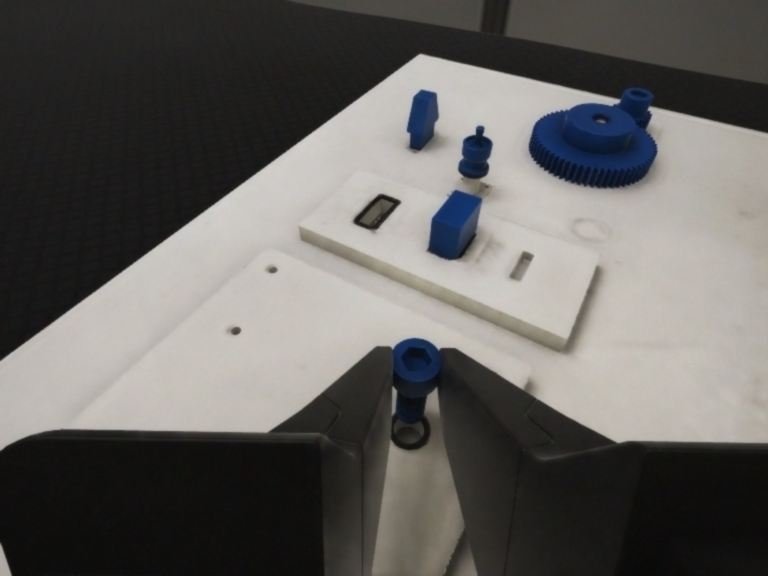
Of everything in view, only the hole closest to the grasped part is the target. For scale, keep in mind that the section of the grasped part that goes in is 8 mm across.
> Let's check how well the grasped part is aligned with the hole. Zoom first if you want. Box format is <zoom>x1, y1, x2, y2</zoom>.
<zoom>360, 320, 490, 450</zoom>
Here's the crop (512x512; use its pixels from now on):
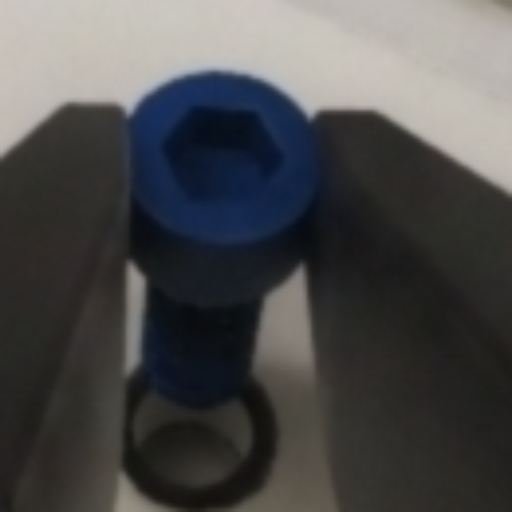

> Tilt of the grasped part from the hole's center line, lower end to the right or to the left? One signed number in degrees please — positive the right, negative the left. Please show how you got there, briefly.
Lower end at (195, 360)
20 mm back along its center line: (213, 219)
If it were straight, that would be at (209, 219)
The difference has a component of 4.4 px to the right
At about 15.64 px/mm, that's 4.4 / 15.64 = 0.3 mm
Its top leans asin(0.3 / 20) = 1° that way, so its lower end points to the left
Answer: -1

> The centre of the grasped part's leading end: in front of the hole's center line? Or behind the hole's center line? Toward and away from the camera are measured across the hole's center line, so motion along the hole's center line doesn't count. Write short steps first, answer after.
Lower end at (195, 360), hole at (192, 428)
Gap along the axis ≈ 4.5 mm
Pushed straight in, it lands at (193, 388)
Its miss has a component of 39.8 px away from the viewer
Scale that way ≈ 12.8 px/mm
Offset = 39.8 / 12.8 = 3.1 mm
Answer: behind
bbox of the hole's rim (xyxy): [132, 372, 252, 486]
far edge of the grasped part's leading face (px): (200, 310)
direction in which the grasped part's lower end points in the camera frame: [-0.01, 0.66, 0.75]
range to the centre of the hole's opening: 13.4 cm
